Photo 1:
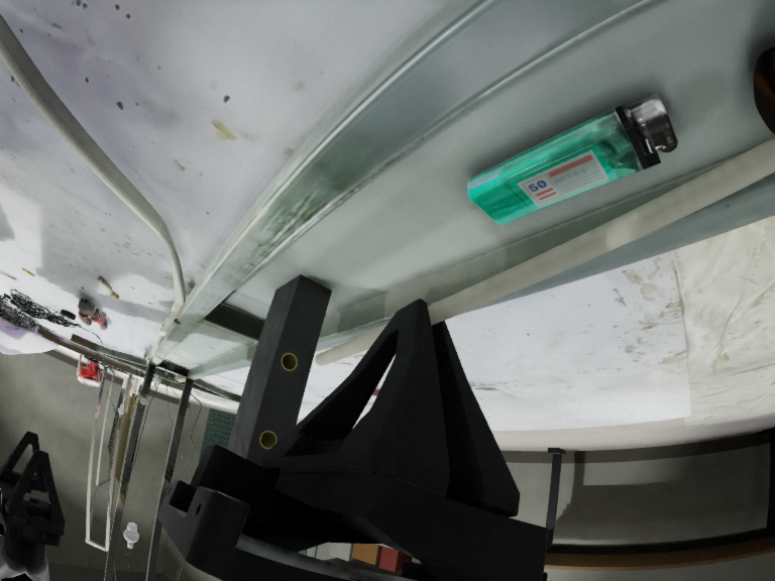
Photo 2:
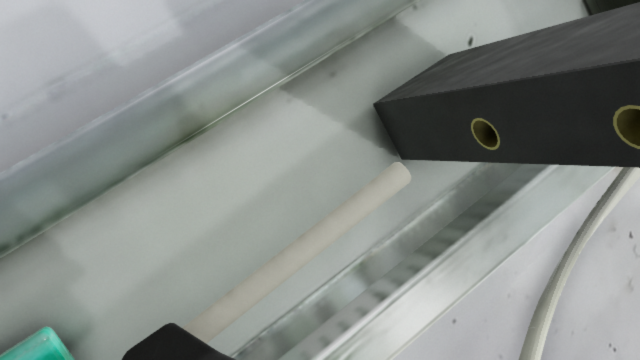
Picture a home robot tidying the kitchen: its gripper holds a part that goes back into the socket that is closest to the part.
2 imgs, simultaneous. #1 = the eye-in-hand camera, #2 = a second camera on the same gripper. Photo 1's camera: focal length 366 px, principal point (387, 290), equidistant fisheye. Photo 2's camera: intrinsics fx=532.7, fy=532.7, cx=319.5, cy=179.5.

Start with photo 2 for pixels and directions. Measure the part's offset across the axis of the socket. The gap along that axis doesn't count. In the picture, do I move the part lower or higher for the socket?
Move it lower in the picture.
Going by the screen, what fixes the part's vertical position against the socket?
Bring it lower
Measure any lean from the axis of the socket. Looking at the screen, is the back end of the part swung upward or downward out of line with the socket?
downward
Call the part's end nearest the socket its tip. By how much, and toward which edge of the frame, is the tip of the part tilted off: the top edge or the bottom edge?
2° toward the top edge
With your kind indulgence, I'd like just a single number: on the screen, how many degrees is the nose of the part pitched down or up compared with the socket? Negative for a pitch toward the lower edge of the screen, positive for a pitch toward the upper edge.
+2°
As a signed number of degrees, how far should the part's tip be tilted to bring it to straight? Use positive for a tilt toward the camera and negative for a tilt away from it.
-5°
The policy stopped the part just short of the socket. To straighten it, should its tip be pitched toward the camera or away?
Its tip should be pitched away from the camera.
